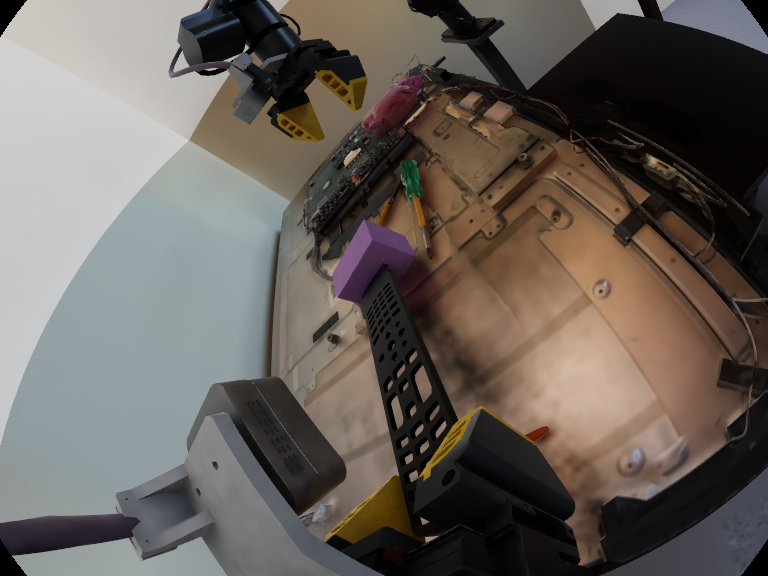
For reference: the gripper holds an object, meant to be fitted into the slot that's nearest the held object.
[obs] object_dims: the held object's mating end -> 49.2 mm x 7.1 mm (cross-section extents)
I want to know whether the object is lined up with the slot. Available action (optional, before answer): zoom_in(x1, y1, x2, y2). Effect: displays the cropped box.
zoom_in(270, 230, 480, 440)
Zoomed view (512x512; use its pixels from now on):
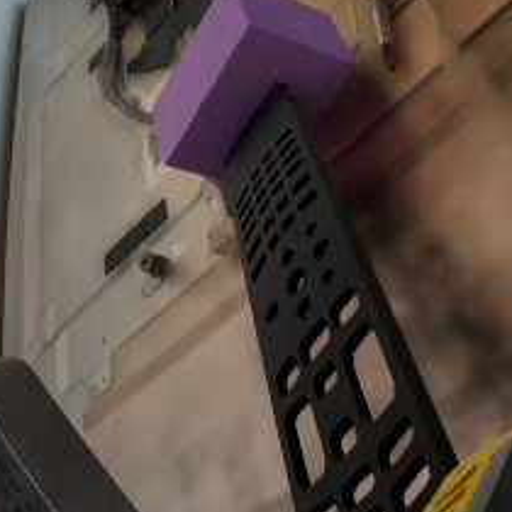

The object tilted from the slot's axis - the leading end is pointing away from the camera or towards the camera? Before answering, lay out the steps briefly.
If it were straight, the object would be seen about 41° from end-on
It's seen about 27° from end-on
Its rear end leans 41 - 27 = 14° towards the camera, so its leading end points away from the camera
Final answer: away

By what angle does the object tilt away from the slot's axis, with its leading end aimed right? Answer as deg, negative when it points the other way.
1

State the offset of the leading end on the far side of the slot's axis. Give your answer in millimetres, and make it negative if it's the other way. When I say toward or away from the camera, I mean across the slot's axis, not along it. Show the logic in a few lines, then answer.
Leading end at (256, 131), slot at (254, 125)
Gap along the axis ≈ 2.3 mm
Pushed straight in, it lands at (255, 128)
Its miss has a component of 2.5 px away from the camera
Scale that way ≈ 1.68 px/mm
Offset = 2.5 / 1.68 = 1.5 mm
Final answer: 1.5

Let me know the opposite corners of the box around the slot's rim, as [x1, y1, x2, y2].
[222, 81, 291, 166]

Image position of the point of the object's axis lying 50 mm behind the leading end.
(273, 186)

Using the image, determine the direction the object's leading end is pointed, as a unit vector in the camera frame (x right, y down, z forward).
[-0.16, -0.44, 0.88]
